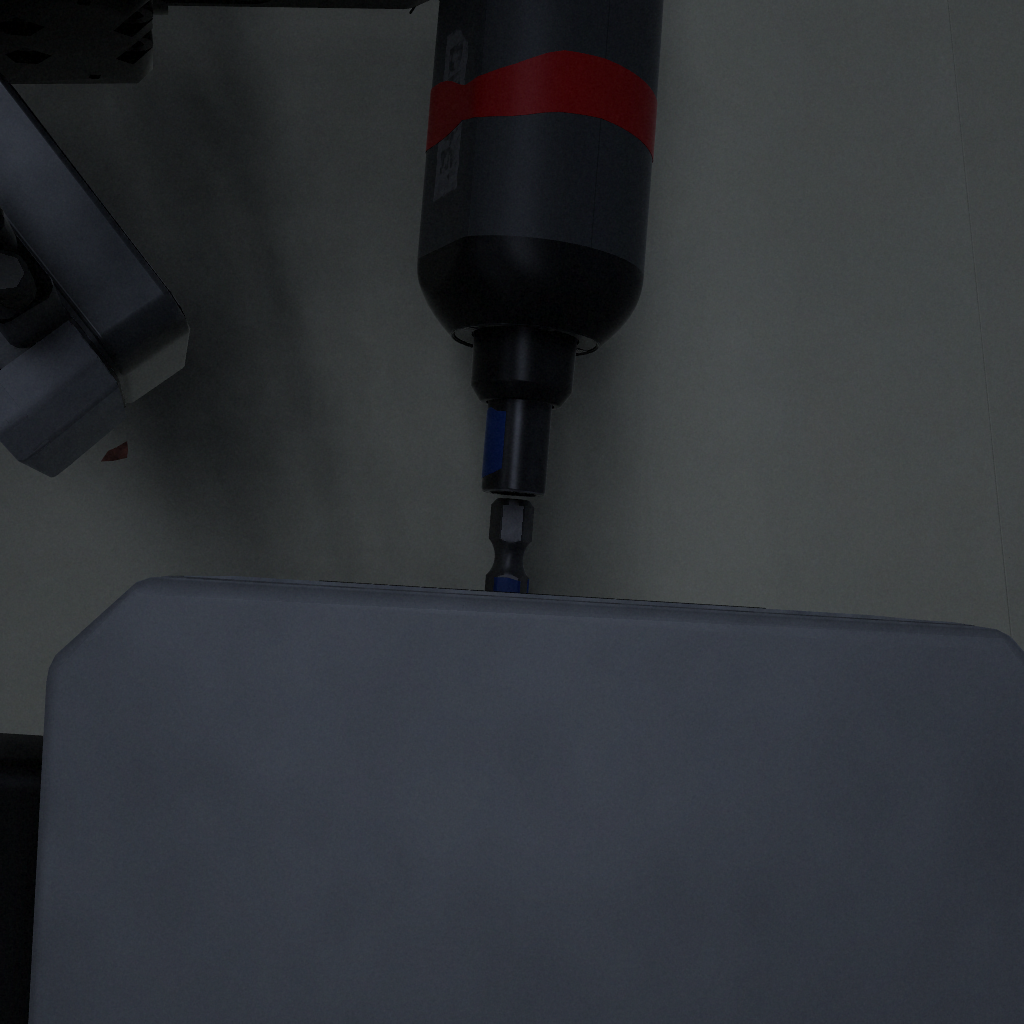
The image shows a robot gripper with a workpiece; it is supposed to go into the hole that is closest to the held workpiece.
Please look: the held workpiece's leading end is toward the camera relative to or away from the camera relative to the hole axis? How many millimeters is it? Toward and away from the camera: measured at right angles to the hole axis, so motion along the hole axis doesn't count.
Hard to tell from this view: somewhere between 1.0 mm toward and 10.0 mm away. A closer look or another angle would help.
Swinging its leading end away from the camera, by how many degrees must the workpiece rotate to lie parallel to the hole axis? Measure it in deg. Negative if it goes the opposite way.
+1
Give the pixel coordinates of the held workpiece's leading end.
[513, 499]
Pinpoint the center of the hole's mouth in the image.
[513, 493]
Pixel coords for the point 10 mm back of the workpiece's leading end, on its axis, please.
[508, 560]
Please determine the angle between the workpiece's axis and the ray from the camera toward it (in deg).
88°
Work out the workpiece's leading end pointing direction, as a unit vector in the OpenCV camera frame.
[0.08, -1.00, 0.03]
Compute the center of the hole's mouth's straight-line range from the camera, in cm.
17.3 cm
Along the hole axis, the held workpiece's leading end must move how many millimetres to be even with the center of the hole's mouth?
0.7 mm
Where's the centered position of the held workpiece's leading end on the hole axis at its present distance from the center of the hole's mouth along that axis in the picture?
[512, 497]
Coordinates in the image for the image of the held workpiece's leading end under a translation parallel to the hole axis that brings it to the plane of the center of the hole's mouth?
[513, 495]
